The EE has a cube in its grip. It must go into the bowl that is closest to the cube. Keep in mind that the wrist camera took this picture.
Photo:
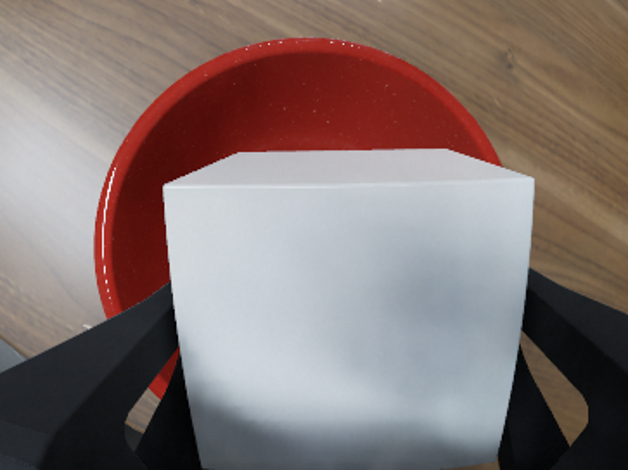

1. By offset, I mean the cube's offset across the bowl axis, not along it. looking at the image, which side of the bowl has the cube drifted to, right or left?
right

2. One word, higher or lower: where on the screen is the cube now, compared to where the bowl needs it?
lower

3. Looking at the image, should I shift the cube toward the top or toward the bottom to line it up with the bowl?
Shift it toward the top of the image.

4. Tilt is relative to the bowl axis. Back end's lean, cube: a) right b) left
b

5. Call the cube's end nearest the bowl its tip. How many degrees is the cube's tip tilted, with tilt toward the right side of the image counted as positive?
11°

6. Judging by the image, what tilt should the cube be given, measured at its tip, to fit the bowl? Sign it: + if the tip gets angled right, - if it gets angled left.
-11°

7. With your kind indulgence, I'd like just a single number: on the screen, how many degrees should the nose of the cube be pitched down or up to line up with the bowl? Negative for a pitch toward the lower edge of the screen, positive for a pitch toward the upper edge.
-18°
